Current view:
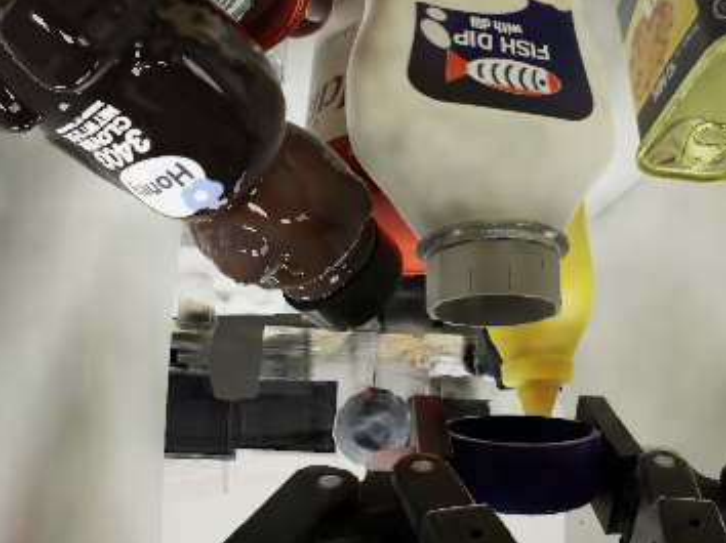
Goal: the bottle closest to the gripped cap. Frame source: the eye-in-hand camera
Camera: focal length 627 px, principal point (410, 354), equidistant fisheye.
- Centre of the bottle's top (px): (494, 312)
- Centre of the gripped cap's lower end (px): (519, 426)
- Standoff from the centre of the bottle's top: 29 mm
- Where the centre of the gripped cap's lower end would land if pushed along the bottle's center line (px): (517, 311)
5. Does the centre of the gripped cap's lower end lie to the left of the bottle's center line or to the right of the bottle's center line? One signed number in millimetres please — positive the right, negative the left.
6
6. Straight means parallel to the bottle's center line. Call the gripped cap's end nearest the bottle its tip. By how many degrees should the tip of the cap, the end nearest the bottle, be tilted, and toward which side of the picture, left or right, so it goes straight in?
3° to the left
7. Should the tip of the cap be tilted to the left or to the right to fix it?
The tip should be tilted to the left.
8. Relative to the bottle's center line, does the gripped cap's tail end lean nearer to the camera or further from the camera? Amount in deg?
Further, 15°
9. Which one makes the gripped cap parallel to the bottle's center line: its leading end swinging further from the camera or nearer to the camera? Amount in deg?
Further, 15°
